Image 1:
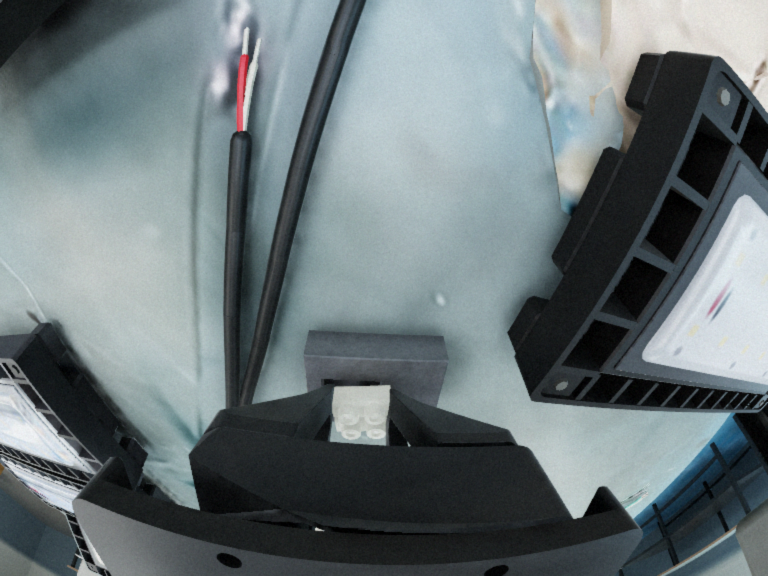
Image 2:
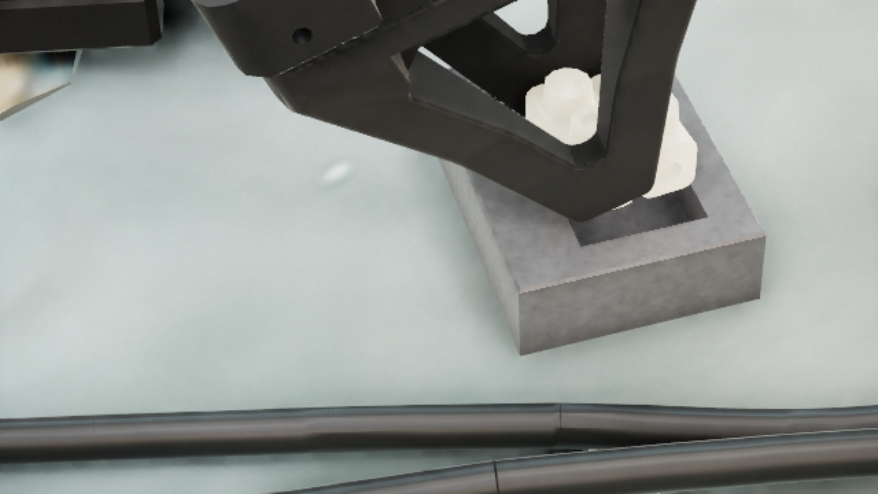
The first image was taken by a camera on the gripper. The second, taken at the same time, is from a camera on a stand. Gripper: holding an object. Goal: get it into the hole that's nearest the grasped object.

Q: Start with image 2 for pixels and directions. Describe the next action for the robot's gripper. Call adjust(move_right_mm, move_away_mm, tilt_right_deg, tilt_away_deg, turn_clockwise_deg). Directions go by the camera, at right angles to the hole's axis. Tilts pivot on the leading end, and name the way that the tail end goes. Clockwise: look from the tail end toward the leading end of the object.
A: adjust(2.1, -4.8, -1, 0, 6)
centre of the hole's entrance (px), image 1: [351, 397]
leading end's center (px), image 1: [363, 399]
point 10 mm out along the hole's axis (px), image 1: [349, 415]
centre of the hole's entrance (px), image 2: [619, 182]
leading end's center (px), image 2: [608, 157]
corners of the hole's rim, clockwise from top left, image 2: [534, 148], [656, 121], [708, 217], [580, 246]
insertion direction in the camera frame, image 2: [0.04, 0.70, 0.71]
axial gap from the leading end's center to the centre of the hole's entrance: 1 mm
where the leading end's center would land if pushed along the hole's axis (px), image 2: [608, 162]
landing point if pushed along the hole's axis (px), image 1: [363, 397]
